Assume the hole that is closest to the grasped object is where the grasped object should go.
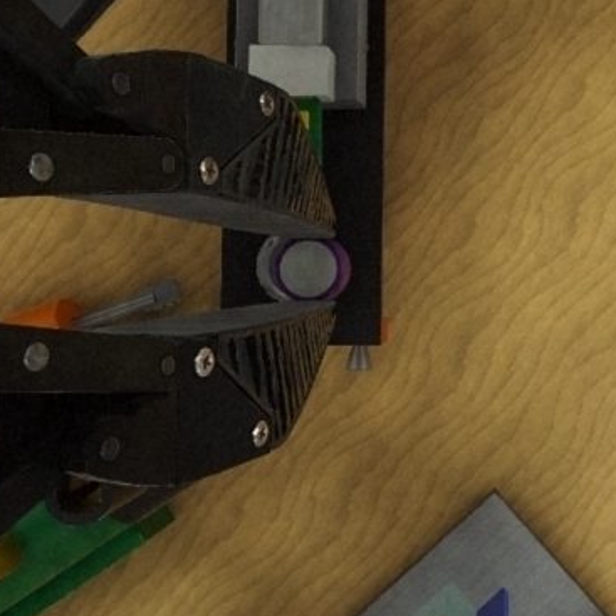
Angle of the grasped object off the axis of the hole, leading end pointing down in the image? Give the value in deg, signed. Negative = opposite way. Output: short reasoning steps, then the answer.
Leading end at (317,269)
10 mm back along its center line: (308,268)
If it were straight, that would be at (308,269)
The difference has a component of 0.3 px up in the image
At about 3.83 px/mm, that's 0.3 / 3.83 = 0.1 mm
Its tail end leans asin(0.1 / 10) = 1° that way, so its leading end points down in the image
Answer: 1

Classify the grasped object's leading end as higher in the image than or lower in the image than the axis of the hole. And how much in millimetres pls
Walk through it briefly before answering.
Leading end at (317,269), hole at (296,265)
Gap along the axis ≈ 15.8 mm
Pushed straight in, it lands at (330,269)
Its miss has a component of 3.8 px down in the image
Scale that way ≈ 3.4 px/mm
Offset = 3.8 / 3.4 = 1.1 mm
Answer: lower, 1.1 mm
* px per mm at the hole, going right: 3.4
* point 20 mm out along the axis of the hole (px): (275,264)
